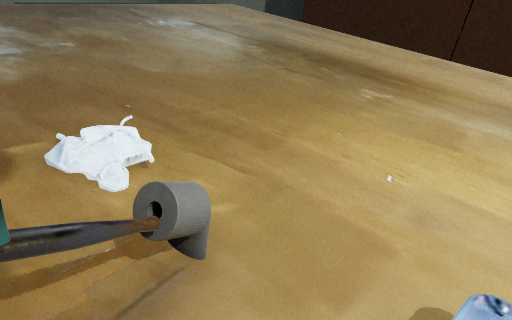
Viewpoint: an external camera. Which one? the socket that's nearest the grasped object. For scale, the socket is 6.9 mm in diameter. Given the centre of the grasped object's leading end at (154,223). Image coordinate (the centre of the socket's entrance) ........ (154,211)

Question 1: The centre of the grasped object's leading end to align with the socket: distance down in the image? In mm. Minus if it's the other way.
-4.1

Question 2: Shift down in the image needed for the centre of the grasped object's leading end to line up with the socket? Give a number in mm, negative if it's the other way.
-4.1

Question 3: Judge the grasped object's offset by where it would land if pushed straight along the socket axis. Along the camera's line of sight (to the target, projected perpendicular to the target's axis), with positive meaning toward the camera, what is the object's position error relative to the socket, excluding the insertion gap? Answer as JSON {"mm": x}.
{"mm": 2.2}

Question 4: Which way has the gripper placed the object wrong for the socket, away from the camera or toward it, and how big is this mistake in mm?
Toward the camera, 2.2 mm.

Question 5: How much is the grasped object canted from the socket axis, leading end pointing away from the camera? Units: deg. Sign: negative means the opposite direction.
-0.6

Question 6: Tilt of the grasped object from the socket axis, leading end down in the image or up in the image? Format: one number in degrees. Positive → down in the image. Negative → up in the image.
-1.2
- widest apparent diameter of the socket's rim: 20 px
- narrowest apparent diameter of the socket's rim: 15 px
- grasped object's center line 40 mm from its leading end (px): (41,239)
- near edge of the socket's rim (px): (162,210)
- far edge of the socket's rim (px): (146,212)
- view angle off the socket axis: 42.0 degrees
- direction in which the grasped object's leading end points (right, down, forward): [0.47, 0.04, 0.88]
